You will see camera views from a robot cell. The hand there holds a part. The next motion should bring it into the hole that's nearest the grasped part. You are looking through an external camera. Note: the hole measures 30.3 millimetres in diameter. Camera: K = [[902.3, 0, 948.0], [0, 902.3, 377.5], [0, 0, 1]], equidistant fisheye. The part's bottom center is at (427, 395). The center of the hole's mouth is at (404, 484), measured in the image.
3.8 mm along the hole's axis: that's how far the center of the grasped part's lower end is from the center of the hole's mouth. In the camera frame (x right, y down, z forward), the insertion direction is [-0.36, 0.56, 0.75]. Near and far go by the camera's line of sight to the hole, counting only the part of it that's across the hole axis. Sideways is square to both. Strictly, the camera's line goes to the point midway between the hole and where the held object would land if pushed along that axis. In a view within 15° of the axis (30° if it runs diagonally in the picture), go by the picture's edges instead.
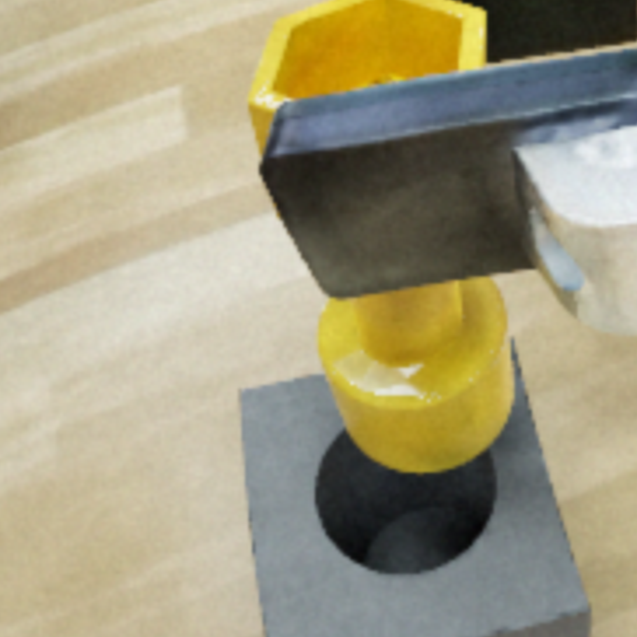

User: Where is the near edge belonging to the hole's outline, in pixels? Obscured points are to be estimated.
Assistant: (428, 571)

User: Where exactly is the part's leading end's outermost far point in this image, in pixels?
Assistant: (411, 324)

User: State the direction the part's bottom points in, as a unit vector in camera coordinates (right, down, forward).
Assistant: [-0.34, 0.55, 0.76]

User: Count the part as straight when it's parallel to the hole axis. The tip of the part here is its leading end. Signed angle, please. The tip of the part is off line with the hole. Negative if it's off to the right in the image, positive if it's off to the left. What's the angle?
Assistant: -2°

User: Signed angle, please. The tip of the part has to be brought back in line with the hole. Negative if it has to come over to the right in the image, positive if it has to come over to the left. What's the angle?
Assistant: 2°

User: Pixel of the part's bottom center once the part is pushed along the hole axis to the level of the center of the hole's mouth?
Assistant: (429, 408)

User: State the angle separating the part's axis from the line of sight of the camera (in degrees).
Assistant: 33°

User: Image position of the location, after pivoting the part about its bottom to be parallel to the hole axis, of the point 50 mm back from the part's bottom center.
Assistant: (395, 163)

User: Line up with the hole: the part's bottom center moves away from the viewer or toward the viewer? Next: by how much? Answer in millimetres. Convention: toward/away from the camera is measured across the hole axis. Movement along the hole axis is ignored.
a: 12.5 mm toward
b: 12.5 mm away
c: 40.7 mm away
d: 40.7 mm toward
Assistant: a

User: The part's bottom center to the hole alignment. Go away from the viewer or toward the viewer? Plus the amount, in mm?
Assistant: toward, 12.5 mm
